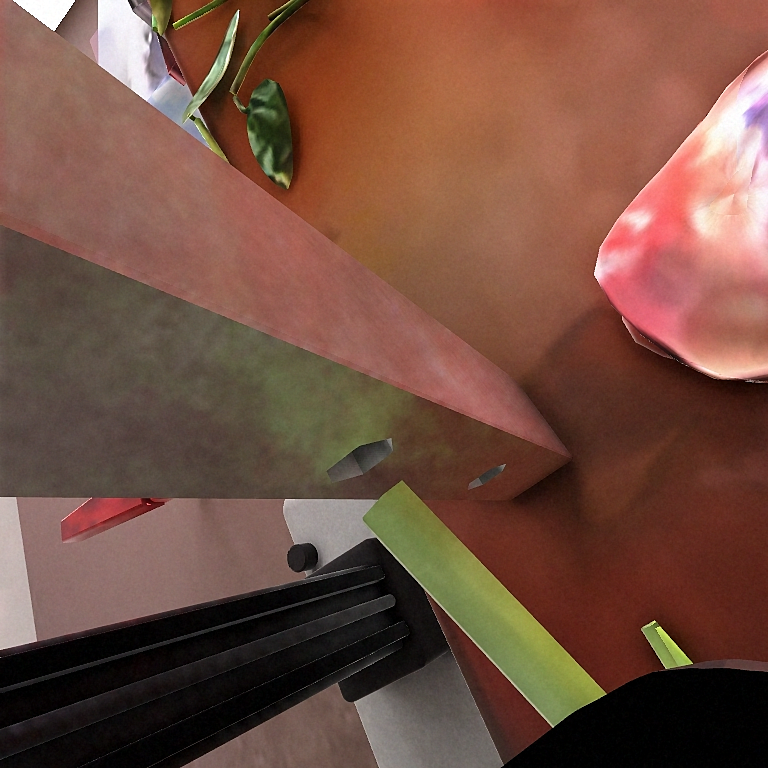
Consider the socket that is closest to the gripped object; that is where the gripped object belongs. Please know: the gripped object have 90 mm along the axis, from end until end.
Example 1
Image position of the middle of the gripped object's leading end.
[381, 501]

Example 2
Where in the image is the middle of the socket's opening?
[361, 461]

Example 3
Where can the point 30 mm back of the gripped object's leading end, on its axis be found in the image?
[558, 697]

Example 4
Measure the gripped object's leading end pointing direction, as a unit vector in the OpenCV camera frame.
[-0.67, -0.68, 0.29]

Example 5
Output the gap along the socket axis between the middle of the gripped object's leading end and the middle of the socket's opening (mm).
6.1 mm

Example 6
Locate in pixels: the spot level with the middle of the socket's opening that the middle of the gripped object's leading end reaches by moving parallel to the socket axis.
[361, 461]

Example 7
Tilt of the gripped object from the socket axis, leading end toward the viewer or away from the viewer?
toward

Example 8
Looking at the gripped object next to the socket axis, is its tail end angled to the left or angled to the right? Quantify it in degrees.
right, 14°

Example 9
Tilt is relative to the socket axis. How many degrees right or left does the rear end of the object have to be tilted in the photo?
14° left.
